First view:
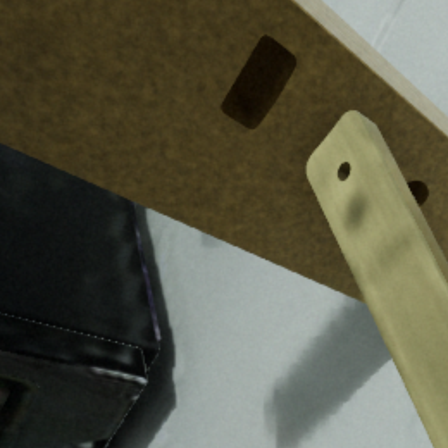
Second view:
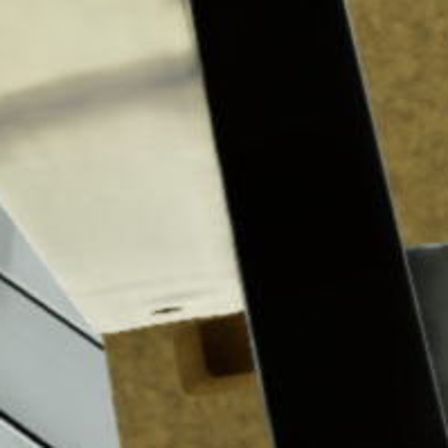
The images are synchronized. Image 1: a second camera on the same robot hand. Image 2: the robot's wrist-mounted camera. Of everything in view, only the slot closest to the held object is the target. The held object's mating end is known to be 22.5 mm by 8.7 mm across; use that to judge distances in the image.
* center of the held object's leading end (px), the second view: (168, 294)
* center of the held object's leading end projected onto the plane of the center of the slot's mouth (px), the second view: (192, 286)
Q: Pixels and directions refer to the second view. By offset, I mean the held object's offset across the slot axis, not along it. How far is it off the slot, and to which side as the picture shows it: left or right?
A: 9.9 mm to the left
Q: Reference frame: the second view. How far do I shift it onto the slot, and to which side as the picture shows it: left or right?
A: 9.9 mm to the right
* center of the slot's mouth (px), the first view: (259, 85)
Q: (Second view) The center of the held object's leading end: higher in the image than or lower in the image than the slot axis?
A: higher
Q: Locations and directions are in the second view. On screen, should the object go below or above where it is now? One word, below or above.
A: below
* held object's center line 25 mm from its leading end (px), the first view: (371, 209)
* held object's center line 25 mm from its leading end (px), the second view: (158, 268)
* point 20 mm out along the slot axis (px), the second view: (245, 357)
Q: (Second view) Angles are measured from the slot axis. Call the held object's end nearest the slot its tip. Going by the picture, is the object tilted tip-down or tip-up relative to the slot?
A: tip-down
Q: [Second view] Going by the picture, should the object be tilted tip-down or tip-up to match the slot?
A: tip-up
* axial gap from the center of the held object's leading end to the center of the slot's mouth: 29.8 mm
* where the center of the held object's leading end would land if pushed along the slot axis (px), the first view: (309, 86)
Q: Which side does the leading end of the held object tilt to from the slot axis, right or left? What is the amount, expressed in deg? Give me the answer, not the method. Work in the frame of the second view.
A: 4° left
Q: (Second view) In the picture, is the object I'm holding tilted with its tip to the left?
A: Yes
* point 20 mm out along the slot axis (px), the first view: (275, 122)
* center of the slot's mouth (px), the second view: (256, 348)
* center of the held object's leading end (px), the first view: (337, 140)
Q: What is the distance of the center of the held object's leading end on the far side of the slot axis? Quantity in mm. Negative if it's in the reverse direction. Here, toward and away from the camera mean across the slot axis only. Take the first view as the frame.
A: 5.0
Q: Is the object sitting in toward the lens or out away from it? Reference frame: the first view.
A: out
